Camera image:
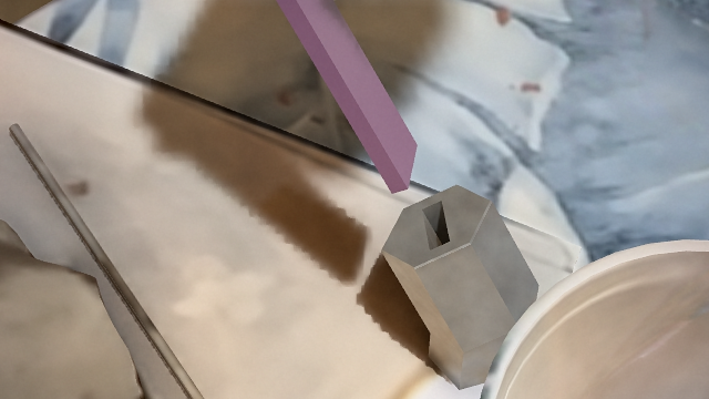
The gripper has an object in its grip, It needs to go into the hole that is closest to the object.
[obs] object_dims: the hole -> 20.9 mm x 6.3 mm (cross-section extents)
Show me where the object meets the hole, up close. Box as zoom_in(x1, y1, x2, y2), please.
zoom_in(190, 0, 570, 380)
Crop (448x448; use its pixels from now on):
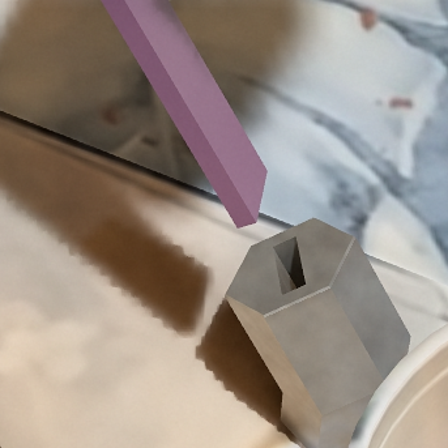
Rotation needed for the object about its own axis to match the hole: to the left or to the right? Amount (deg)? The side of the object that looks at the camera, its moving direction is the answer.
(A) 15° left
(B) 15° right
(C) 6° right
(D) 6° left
B
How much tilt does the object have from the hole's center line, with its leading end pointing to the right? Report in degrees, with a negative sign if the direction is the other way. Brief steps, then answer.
Leading end at (252, 199)
50 mm back along its center line: (156, 36)
If it were straight, that would be at (157, 36)
The difference has a component of 1.4 px to the left
At about 4.44 px/mm, that's 1.4 / 4.44 = 0.3 mm
Its tail end leans asin(0.3 / 50) = 0° that way
So: 0
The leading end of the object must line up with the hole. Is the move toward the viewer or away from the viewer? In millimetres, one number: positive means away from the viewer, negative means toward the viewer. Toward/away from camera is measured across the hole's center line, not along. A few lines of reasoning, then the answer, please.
Leading end at (252, 199), hole at (289, 265)
Gap along the axis ≈ 26.4 mm
Pushed straight in, it lands at (299, 280)
Its miss has a component of 18.3 px toward the viewer
Scale that way ≈ 2.29 px/mm
Offset = 18.3 / 2.29 = 8.0 mm
So: +8.0
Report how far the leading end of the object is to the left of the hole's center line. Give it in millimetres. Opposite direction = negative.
-0.4
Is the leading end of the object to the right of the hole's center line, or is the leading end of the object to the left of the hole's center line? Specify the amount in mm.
0.4 mm right
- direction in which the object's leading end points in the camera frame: [0.44, 0.73, 0.52]
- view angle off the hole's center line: 57°
